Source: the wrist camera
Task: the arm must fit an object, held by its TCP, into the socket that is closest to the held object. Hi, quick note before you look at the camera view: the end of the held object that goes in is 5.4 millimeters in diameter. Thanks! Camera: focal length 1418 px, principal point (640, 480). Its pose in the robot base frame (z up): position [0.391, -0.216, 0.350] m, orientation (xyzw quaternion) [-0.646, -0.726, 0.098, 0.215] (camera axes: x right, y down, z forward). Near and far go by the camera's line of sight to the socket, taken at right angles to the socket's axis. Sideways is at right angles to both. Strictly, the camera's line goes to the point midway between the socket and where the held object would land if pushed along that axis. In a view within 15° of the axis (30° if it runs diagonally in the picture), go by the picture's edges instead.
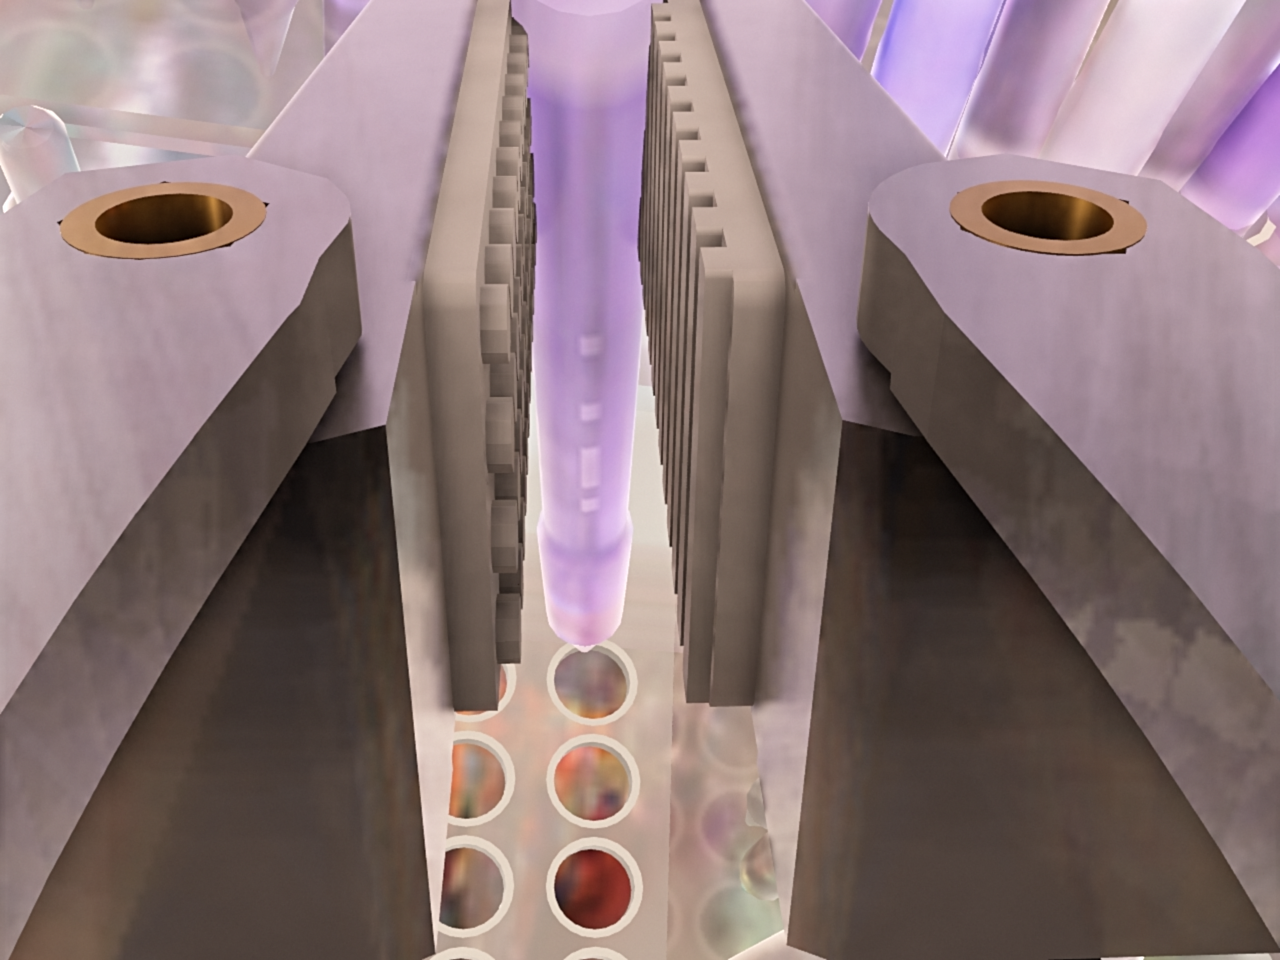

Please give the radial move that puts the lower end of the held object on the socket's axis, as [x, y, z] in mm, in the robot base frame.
[2.7, 2.4, 0.0]
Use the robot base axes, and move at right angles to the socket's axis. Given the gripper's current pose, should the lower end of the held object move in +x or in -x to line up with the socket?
+x
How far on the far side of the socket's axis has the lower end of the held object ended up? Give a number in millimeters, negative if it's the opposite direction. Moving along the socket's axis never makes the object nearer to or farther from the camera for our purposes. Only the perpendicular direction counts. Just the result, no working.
1.7
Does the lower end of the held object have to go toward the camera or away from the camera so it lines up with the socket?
Toward
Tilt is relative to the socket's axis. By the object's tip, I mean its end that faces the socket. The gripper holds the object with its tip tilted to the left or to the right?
The tip is tilted to the right.
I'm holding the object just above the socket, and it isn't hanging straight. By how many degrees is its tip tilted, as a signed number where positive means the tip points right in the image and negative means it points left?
7.8°
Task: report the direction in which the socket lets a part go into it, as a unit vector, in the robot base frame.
[0.00, 0.00, -1.00]
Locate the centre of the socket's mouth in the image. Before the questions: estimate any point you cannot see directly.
(592, 680)
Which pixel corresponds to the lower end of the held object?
(584, 647)
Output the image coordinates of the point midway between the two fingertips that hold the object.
(586, 119)
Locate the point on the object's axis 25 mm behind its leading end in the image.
(584, 586)
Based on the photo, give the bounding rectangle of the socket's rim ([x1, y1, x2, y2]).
[554, 643, 630, 718]
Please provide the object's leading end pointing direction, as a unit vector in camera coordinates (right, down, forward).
[-0.04, 0.43, 0.90]
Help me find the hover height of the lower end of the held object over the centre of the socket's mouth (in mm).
6.3
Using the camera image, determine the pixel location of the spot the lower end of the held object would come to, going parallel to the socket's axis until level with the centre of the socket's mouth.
(578, 661)
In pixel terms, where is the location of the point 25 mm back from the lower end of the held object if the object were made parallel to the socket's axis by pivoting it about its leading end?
(613, 587)
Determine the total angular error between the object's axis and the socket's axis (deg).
8.5
